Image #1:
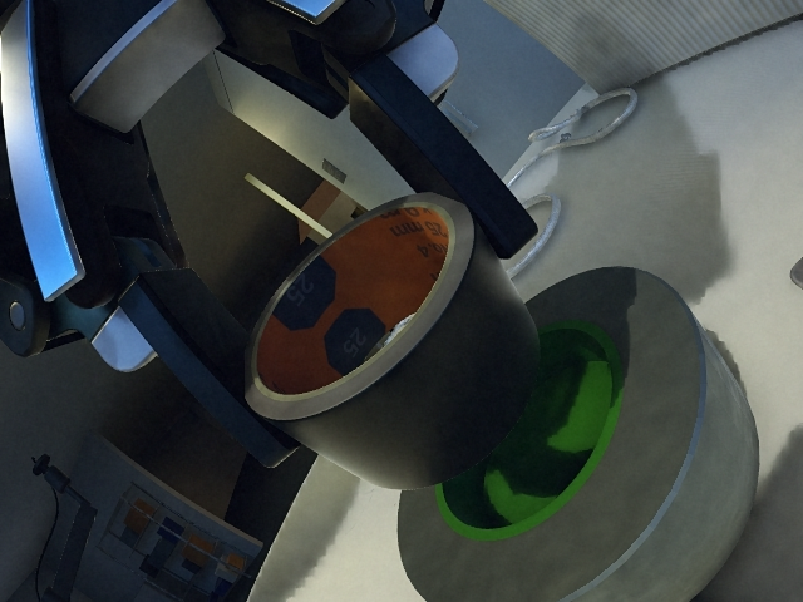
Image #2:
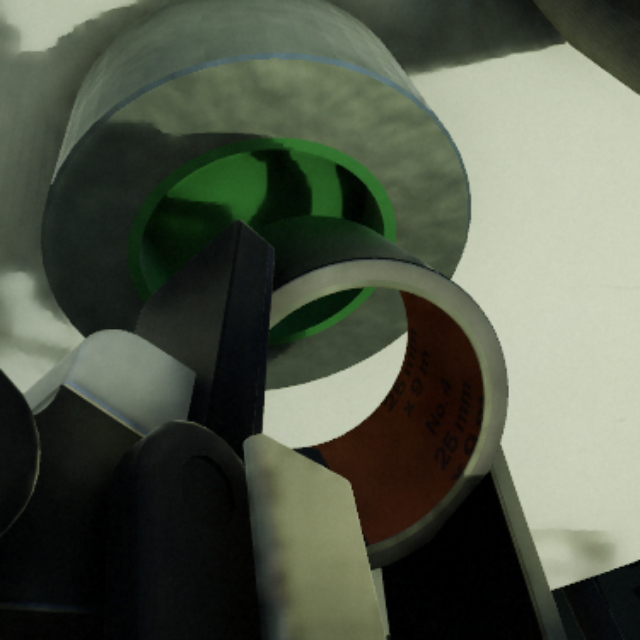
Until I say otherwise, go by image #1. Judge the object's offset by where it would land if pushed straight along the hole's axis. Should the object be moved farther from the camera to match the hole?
Yes

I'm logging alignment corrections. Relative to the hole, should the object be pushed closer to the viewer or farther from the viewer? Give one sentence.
It should be pushed farther from the viewer.

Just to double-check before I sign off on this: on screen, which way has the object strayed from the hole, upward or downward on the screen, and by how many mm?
Downward, 2.7 mm

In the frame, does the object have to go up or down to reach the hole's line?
It has to go up in the frame.

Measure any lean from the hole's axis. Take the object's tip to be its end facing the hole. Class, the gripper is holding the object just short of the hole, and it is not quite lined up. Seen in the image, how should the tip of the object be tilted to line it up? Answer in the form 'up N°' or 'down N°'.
up 8°

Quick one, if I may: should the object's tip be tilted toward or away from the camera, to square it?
Toward

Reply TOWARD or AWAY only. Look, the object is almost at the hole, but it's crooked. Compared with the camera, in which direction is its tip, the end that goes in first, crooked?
AWAY
